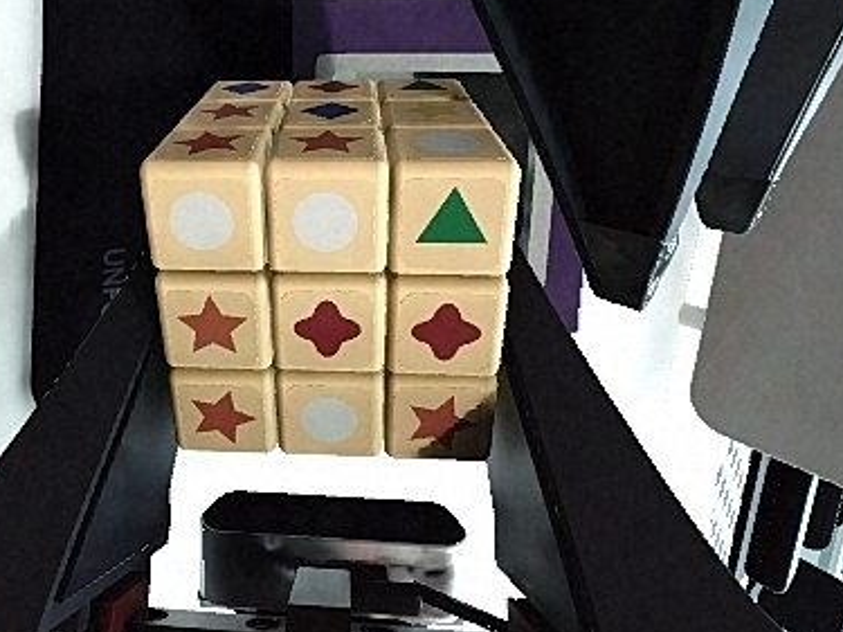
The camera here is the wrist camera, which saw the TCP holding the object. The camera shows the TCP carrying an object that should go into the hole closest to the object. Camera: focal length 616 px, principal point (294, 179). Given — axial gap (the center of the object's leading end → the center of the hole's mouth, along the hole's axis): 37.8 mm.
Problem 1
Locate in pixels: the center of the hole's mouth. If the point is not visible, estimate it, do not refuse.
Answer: (428, 172)
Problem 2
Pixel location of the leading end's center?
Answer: (335, 191)
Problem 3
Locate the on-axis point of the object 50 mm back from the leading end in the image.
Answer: (327, 303)
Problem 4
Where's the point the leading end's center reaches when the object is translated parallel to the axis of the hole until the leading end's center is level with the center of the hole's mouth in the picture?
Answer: (364, 161)
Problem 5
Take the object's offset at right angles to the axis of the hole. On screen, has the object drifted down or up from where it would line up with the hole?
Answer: Up
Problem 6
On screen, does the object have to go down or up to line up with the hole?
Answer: Down
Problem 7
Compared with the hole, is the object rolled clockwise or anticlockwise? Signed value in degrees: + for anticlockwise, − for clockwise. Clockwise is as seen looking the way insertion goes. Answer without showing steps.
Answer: -1
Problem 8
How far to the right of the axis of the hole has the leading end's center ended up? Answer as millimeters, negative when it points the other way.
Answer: -19.3
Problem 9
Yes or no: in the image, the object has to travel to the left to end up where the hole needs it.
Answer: No
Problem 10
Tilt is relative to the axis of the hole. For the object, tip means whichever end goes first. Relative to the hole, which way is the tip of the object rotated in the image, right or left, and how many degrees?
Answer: Left, 12 degrees
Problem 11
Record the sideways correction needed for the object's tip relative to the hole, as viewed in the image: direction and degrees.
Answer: Right, 12°
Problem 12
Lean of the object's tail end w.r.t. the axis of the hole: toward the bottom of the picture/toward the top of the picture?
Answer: down
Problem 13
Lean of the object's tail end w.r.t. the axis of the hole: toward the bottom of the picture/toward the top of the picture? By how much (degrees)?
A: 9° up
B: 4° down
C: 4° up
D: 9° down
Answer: D
